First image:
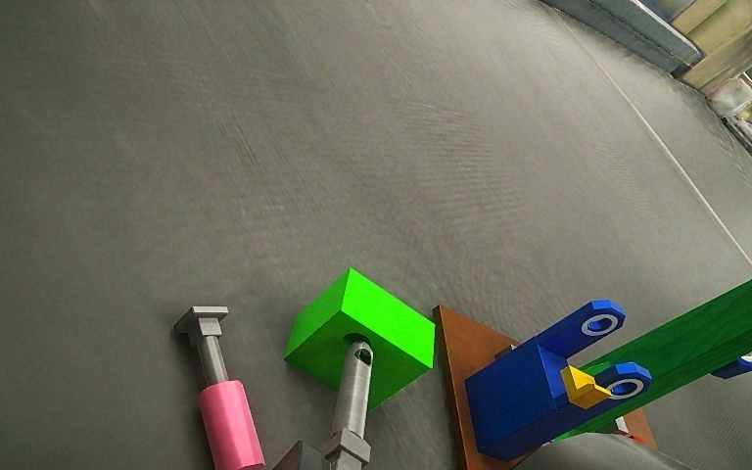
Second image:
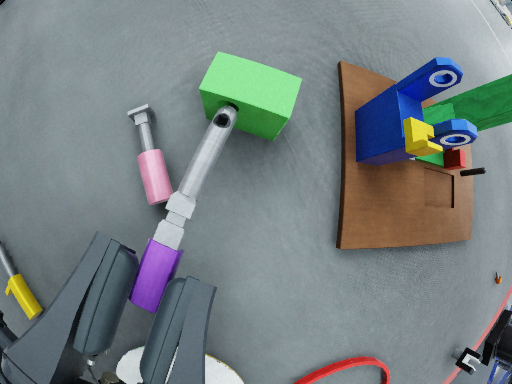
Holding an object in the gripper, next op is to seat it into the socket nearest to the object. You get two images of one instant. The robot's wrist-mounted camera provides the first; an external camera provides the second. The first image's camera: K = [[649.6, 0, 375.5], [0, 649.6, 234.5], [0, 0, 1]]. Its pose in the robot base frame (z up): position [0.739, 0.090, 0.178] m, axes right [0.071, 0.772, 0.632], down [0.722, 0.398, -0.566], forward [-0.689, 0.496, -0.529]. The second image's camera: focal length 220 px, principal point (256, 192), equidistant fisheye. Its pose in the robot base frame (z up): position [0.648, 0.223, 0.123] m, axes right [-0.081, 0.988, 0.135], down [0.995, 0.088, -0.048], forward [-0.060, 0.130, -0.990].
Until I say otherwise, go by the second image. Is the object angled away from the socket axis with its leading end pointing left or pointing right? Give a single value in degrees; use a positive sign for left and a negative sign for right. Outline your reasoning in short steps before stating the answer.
Leading end at (230, 109)
50 mm back along its center line: (183, 206)
If it were straight, that would be at (193, 210)
The difference has a component of 10.4 px left
At about 2.31 px/mm, that's 10.4 / 2.31 = 4.5 mm
Its tail end leans asin(4.5 / 50) = 5° that way, so its leading end points right
=> -5
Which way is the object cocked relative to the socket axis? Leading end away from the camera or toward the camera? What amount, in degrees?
away, 8 degrees
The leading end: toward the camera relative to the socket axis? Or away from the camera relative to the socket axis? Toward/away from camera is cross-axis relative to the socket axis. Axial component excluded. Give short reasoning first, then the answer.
The second image: leading end at (230, 109), socket at (228, 106)
The first image: leading end at (360, 348), socket at (356, 343)
Let g be the gap along the axis, d the offset away from the second image's camera, and s the offset to the right in the second image
s ≈ 1.4 mm
In the second image it looks 1.2 mm out along the axis: 0.92 g + 0.4 d = 1.2
In the first image it looks 1.8 mm across the axis (right is positive): -0.63 d + 0.78 s = 1.8
Solving: g = 1.8 mm, d = -1.1 mm
=> toward
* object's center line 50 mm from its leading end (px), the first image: (344, 452)
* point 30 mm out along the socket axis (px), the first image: (343, 410)
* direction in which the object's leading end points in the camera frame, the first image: [0.07, -0.48, 0.88]
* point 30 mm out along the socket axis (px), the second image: (205, 163)
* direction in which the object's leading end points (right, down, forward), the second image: [0.35, -0.90, 0.24]
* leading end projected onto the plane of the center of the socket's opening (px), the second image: (231, 106)
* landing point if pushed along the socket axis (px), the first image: (360, 344)
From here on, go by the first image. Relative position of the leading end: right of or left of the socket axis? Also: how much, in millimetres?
right, 1.8 mm
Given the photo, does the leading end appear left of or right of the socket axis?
right
